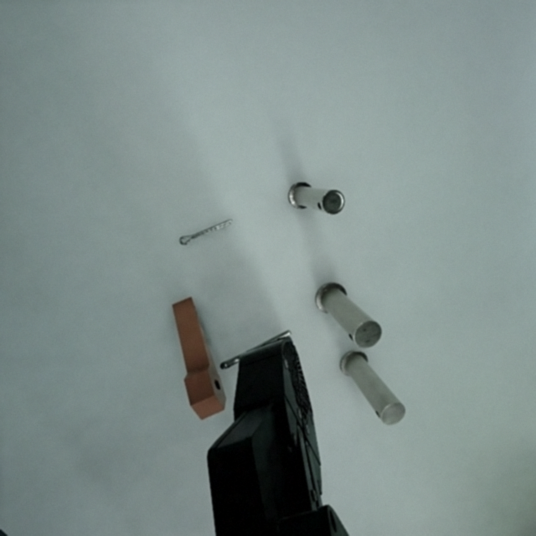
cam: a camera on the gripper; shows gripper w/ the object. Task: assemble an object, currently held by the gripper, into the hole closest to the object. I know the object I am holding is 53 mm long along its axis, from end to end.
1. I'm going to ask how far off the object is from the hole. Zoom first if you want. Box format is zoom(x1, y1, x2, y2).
zoom(180, 320, 280, 420)
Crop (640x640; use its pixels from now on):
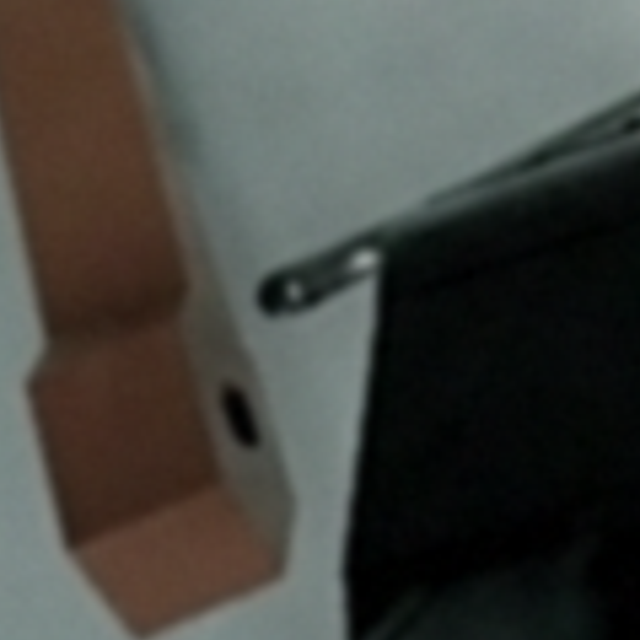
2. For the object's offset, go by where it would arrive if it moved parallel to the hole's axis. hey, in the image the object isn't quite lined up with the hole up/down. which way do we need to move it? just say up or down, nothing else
down
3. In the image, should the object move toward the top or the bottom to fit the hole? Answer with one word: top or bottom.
bottom
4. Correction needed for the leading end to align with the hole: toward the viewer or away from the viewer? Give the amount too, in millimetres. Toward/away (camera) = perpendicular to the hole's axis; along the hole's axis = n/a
Can't tell exactly from this view: probably between 9 mm toward and 2 mm away. I'd look again from closer, or from another side.
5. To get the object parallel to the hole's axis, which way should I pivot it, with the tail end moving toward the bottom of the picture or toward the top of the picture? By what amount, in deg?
3.2° down
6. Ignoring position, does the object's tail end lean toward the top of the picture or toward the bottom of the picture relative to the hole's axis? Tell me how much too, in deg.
3.2° up
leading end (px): (260, 306)
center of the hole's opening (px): (239, 414)
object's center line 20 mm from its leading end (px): (430, 220)
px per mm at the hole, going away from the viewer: 2.3
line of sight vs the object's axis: 78.3°
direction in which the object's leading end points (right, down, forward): [-0.90, 0.44, -0.07]
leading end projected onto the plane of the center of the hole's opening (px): (213, 327)
